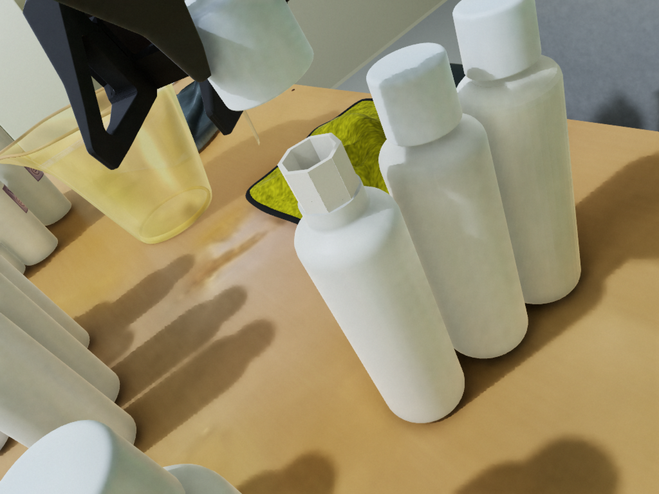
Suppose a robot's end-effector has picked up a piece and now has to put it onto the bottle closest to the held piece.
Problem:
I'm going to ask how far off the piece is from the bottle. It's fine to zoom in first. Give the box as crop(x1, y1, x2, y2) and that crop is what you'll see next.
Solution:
crop(160, 0, 470, 310)
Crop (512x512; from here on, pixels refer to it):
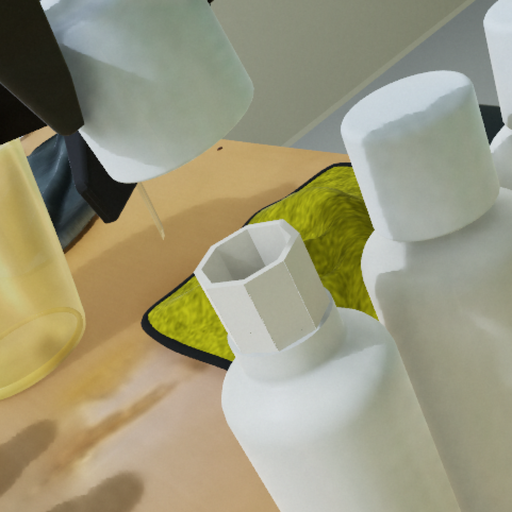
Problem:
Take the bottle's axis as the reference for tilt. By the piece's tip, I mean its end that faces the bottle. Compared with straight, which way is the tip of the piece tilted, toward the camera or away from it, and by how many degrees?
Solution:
Away from the camera, 1.8°
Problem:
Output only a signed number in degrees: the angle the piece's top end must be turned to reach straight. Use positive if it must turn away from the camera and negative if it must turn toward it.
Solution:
1.8
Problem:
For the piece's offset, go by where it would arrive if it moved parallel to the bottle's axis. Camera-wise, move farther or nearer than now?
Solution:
Farther
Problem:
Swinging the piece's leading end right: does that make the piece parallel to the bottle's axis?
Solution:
No
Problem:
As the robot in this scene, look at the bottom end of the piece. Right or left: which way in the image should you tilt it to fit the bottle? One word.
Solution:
left
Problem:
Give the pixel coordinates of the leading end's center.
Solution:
(180, 129)
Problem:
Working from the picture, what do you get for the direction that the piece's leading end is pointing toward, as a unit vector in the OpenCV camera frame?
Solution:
[0.45, 0.63, 0.63]
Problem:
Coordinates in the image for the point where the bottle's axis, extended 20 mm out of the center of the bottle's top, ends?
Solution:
(195, 150)
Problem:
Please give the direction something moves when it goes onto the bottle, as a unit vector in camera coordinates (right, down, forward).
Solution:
[0.37, 0.70, 0.61]
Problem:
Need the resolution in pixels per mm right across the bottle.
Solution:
5.8
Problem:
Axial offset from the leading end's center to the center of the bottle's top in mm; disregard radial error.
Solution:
25.8 mm
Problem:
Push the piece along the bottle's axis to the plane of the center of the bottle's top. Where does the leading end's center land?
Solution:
(249, 268)
